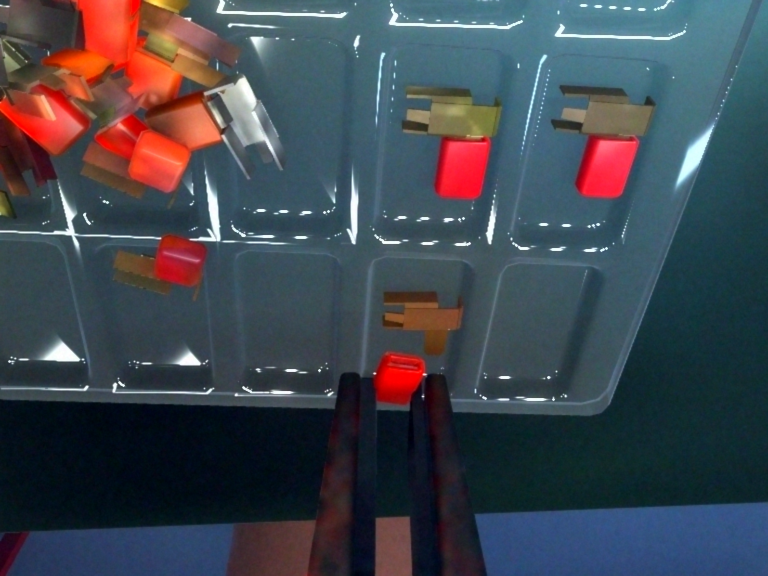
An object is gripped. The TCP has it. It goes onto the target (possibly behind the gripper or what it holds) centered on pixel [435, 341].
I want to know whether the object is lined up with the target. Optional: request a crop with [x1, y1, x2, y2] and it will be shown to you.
[300, 260, 480, 440]
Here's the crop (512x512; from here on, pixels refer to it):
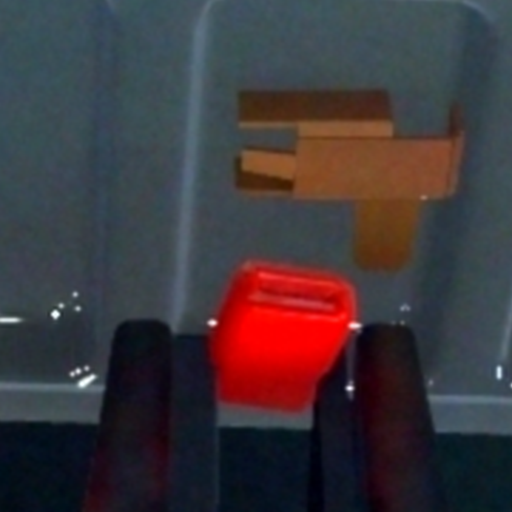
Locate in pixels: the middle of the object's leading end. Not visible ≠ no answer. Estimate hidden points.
x=274, y=312
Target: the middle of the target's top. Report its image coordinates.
x=384, y=232
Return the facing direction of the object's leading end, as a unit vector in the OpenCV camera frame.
[0.00, -0.74, 0.67]
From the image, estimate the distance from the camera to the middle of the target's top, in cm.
15.0 cm
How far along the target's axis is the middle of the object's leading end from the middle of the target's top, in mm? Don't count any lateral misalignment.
10.2 mm
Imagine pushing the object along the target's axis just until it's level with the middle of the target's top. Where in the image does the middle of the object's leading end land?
x=266, y=213
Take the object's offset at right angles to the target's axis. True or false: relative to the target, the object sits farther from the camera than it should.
False
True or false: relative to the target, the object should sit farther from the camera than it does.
True
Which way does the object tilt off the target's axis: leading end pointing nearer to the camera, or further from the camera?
nearer
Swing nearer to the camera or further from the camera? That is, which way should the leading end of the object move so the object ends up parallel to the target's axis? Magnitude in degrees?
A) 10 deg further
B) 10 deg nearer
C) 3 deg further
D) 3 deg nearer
A
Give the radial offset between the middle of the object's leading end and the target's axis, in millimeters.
8.8 mm
